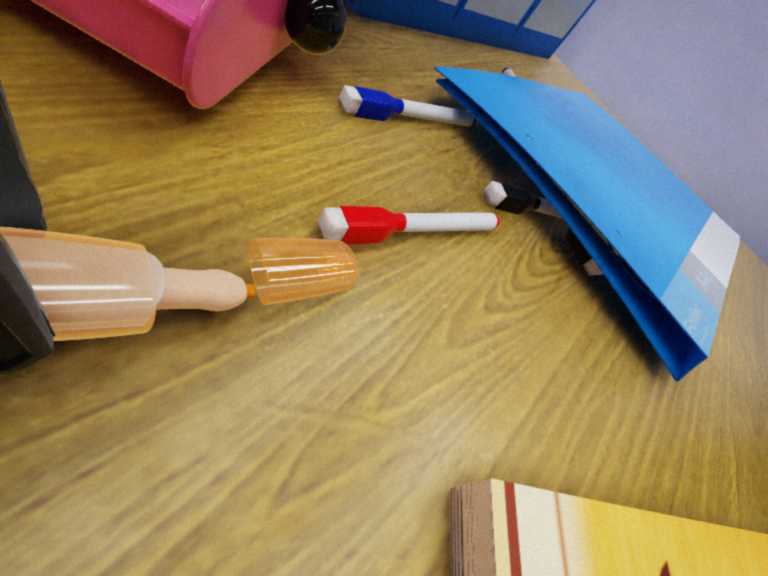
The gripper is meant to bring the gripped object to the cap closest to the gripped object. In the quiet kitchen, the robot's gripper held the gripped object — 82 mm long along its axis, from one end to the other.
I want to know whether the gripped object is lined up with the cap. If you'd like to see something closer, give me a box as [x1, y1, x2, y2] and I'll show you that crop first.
[140, 200, 320, 380]
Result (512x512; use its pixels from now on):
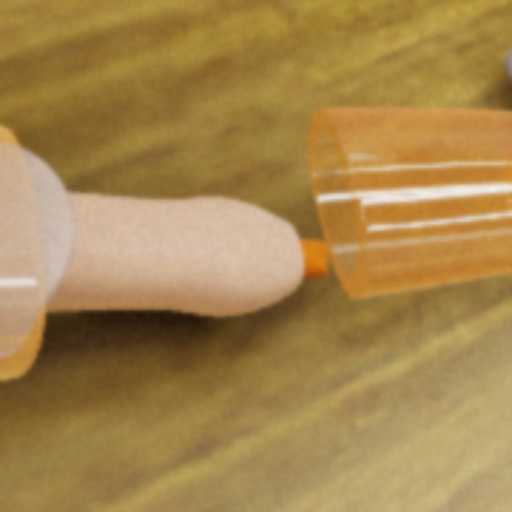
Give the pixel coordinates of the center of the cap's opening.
[335, 201]
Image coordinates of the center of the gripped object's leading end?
[330, 259]
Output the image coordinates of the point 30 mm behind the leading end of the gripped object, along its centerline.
[50, 251]
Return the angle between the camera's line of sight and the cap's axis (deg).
73.1°
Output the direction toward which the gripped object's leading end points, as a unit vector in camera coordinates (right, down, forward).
[0.66, 0.03, 0.75]
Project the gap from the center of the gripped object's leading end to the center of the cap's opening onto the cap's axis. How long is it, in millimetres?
3 mm
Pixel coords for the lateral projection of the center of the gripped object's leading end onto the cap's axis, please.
[310, 203]
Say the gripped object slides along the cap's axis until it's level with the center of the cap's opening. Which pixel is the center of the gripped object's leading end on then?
[355, 257]
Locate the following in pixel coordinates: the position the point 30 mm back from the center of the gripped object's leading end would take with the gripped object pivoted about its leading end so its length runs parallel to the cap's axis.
[34, 291]
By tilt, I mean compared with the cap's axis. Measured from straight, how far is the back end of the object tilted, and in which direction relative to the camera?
14.6°, toward the camera
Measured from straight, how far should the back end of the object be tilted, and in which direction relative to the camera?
14.6°, away from the camera
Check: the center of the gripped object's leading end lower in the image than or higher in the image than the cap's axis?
lower
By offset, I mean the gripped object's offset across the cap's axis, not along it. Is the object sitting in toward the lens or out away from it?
in
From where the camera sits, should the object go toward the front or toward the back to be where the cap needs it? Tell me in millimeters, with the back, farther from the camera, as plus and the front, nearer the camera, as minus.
+5 mm
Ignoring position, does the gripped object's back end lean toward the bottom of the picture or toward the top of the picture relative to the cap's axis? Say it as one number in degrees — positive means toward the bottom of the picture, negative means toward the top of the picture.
-7.5
